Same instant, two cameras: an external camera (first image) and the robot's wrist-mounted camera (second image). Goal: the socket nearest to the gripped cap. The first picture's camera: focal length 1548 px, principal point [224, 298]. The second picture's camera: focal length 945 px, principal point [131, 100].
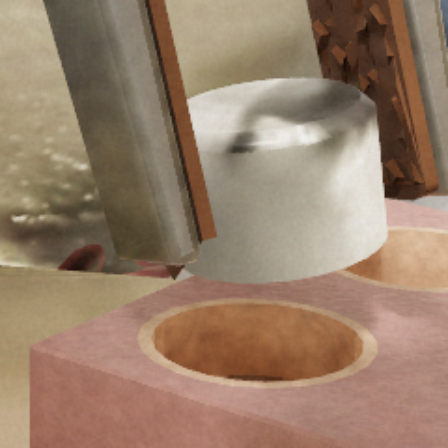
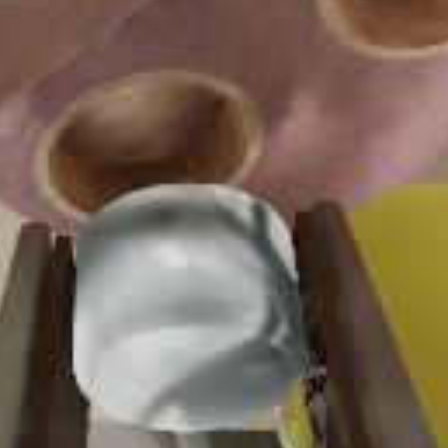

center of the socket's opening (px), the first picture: [257, 340]
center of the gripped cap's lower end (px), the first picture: [280, 241]
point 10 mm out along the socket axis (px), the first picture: [260, 274]
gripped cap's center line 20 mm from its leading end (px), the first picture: [264, 104]
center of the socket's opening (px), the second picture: [150, 155]
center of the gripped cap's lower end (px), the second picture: [183, 252]
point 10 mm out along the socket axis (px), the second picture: [163, 208]
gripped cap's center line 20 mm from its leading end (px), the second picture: [191, 383]
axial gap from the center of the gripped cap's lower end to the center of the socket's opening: 15.8 mm
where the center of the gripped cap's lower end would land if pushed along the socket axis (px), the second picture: [161, 167]
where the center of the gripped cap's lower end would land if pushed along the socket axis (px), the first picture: [275, 346]
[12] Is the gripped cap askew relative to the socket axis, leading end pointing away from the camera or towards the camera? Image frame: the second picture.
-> away
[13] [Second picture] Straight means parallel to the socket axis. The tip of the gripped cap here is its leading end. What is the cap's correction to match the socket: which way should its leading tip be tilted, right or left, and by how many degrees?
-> Left, 9 degrees
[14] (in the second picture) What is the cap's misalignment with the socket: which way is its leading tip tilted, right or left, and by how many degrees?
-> Right, 9 degrees
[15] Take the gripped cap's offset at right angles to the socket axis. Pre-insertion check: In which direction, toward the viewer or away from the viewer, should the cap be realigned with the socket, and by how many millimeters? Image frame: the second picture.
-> Toward the viewer, 3.2 mm
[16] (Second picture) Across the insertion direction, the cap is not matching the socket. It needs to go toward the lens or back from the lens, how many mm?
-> Toward the lens, 3.2 mm.
